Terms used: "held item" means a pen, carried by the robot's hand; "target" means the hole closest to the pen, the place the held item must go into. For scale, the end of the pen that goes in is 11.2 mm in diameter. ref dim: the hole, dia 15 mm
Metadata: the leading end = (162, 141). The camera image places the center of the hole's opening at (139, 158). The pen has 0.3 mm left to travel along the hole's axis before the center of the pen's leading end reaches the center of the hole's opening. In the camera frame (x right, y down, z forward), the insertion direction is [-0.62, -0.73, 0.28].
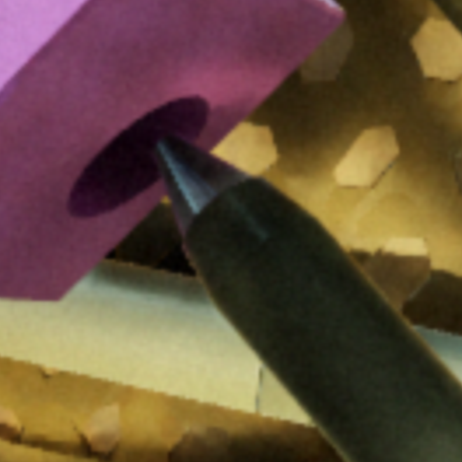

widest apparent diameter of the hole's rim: 177 px
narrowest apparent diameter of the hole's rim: 60 px
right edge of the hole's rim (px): (207, 101)
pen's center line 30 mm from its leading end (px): (391, 410)
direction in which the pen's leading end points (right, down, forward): [-0.62, -0.73, 0.29]
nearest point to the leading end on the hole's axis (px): (141, 160)
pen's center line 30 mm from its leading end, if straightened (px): (390, 412)
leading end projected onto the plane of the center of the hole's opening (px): (160, 139)
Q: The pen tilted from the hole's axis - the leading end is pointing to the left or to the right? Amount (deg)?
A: 0°
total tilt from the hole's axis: 0°
